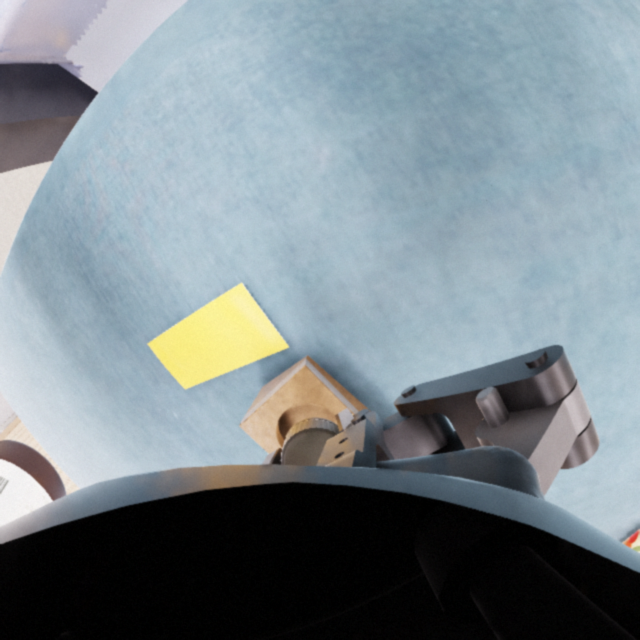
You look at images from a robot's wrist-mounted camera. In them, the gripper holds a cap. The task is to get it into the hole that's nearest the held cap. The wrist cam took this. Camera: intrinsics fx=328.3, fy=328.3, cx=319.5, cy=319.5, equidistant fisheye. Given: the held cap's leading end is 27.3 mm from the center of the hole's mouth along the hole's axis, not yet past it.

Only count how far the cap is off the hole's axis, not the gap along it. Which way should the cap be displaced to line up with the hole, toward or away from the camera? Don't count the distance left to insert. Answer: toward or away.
away
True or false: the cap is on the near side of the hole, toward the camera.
True
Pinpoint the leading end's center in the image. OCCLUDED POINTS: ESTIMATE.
[317, 448]
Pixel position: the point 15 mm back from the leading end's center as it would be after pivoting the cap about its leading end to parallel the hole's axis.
[317, 464]
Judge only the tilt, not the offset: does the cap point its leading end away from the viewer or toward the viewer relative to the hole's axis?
away
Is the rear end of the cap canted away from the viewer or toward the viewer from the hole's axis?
toward
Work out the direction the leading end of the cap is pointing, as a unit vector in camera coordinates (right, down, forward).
[-0.02, 0.09, 1.00]
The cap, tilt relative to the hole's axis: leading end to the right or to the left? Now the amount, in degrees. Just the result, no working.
0°
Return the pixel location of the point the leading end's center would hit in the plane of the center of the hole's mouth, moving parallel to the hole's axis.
[316, 426]
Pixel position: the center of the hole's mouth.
[309, 433]
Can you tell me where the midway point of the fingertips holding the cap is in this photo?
[319, 453]
